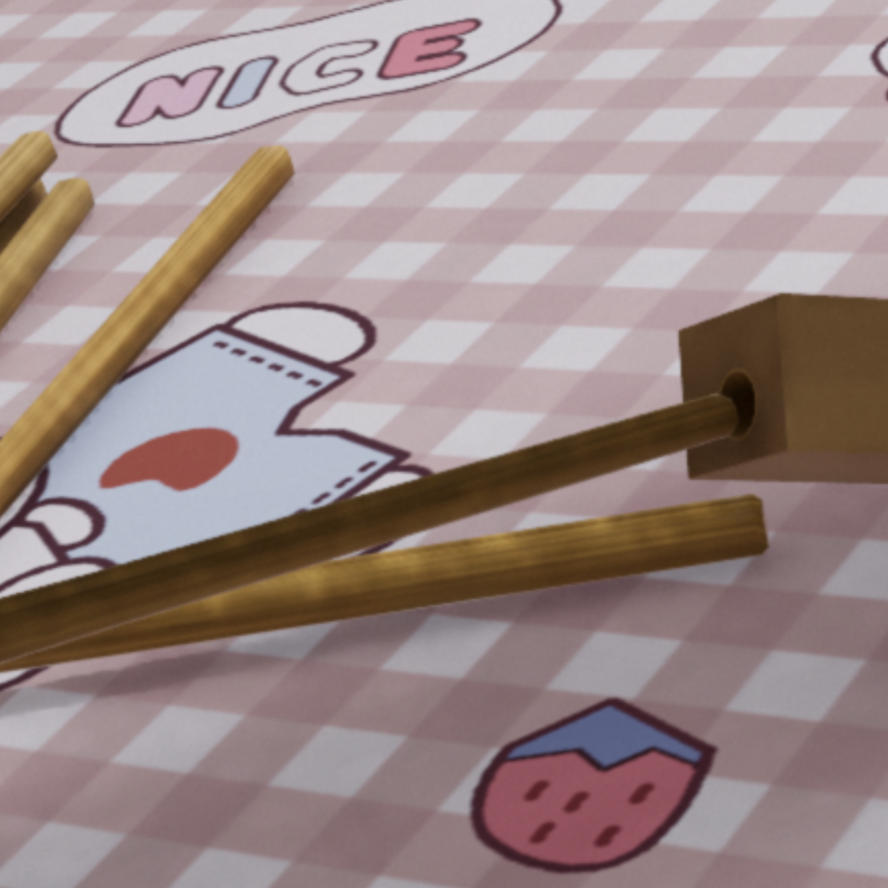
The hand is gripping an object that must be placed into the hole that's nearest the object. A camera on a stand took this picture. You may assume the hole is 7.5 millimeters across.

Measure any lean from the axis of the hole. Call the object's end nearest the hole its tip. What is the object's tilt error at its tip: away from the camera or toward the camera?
The tip is off by 5° toward the camera.
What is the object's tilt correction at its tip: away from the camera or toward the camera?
The tip needs 5° away from the camera.
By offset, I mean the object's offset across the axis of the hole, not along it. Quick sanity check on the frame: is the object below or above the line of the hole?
Below
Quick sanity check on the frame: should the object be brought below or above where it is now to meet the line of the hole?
Above
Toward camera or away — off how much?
1.6 mm toward the camera.
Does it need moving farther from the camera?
Yes.
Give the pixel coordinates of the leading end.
[730, 412]
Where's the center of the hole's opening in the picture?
[737, 404]
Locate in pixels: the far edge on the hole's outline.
[719, 403]
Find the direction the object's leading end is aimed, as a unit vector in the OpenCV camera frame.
[0.89, -0.24, 0.39]
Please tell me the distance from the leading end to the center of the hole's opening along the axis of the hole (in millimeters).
2.0
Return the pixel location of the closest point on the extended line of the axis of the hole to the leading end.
[722, 403]
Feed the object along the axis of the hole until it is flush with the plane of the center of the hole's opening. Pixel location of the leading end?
[744, 413]
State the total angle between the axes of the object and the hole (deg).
17
